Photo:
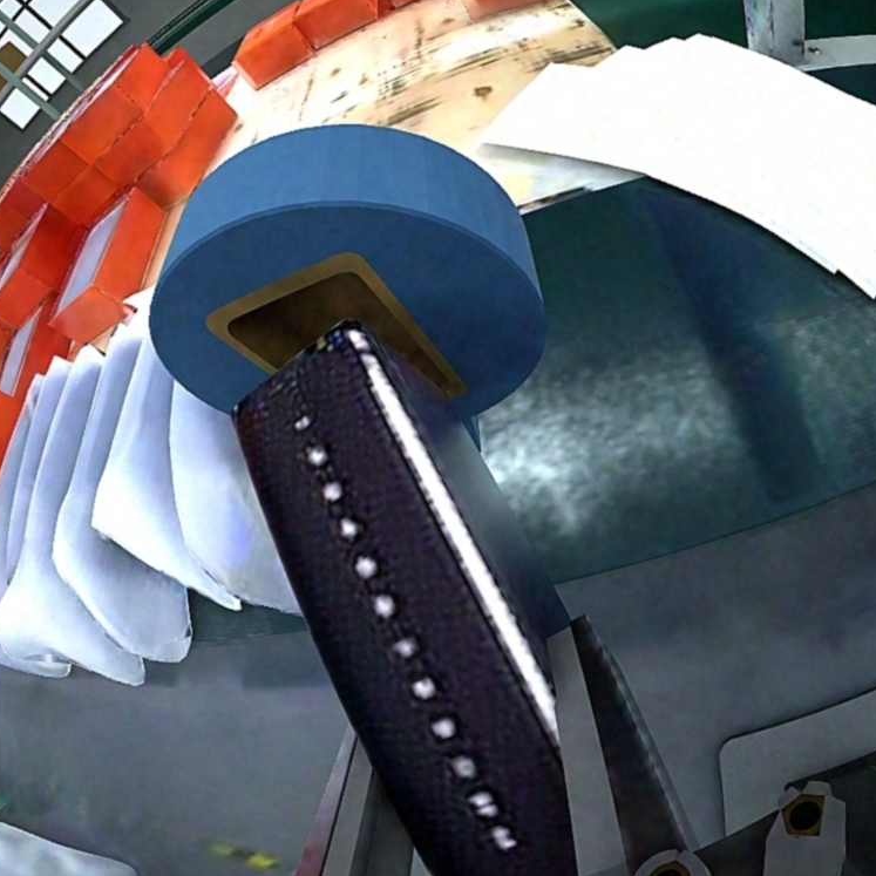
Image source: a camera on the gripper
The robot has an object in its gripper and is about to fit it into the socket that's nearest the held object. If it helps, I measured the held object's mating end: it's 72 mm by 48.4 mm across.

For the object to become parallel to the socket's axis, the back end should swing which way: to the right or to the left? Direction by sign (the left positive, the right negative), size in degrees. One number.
23
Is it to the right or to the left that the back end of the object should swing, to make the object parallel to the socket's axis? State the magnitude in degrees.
Left, 23 degrees
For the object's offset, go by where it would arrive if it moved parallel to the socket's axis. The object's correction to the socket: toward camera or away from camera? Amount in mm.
Toward camera, 3.0 mm.
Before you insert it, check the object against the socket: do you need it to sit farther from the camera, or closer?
Closer
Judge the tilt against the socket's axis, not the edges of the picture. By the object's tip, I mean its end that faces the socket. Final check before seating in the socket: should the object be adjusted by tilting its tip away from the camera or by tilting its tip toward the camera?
It should be adjusted by tilting its tip 4° toward the camera.
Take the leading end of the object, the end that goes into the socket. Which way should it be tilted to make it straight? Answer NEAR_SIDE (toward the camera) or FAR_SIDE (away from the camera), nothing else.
NEAR_SIDE
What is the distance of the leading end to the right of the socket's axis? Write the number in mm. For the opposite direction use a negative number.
0.6
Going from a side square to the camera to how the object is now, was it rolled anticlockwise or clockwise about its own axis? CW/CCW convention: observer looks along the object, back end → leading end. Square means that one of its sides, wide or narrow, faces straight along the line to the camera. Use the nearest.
Anticlockwise
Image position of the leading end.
(346, 399)
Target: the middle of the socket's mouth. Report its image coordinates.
(346, 358)
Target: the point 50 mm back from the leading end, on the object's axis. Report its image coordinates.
(411, 535)
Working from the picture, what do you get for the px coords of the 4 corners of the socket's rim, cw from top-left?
(218, 326), (352, 267), (455, 388), (342, 417)
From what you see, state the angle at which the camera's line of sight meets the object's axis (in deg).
60 degrees
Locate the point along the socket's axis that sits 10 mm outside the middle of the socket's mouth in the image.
(345, 384)
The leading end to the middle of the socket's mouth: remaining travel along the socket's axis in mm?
14.0 mm
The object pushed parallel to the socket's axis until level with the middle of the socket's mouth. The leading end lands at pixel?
(347, 363)
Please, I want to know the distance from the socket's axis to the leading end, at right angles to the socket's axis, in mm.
3.0 mm
